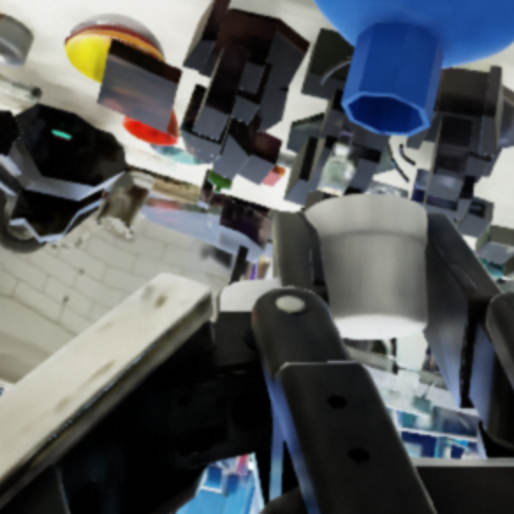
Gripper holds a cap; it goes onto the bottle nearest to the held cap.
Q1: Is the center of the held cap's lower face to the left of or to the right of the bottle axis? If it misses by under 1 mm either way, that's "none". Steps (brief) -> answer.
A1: Leading end at (363, 215), bottle at (385, 114)
Gap along the axis ≈ 24.5 mm
Pushed straight on, it lands at (386, 115)
Its miss has a component of 0.8 px to the right
Scale that way ≈ 4.56 px/mm
Offset = 0.8 / 4.56 = 0.2 mm
Final answer: none
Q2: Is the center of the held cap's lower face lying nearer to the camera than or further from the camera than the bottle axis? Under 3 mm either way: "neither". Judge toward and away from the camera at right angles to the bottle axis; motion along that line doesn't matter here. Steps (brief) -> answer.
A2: Leading end at (363, 215), bottle at (385, 114)
Gap along the axis ≈ 24.5 mm
Pushed straight on, it lands at (386, 115)
Its miss has a component of 0.3 px further from the camera
Scale that way ≈ 2.08 px/mm
Offset = 0.3 / 2.08 = 0.1 mm
Final answer: neither
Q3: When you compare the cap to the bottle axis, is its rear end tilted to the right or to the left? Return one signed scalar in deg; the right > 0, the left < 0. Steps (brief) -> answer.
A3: Leading end at (363, 215)
20 mm back along its center line: (371, 313)
If it were straight, that would be at (343, 309)
The difference has a component of 27.7 px to the right
At about 5.22 px/mm, that's 27.7 / 5.22 = 5.3 mm
Its rear end leans asin(5.3 / 20) = 15° that way, so its leading end points to the left
Final answer: 15
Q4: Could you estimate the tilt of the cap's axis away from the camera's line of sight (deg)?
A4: 70
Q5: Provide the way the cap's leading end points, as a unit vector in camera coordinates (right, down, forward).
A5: [0.03, -0.85, 0.52]
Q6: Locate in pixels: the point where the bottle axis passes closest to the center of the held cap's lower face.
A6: (363, 215)
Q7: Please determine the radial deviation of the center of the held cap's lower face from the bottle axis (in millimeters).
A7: 0.2
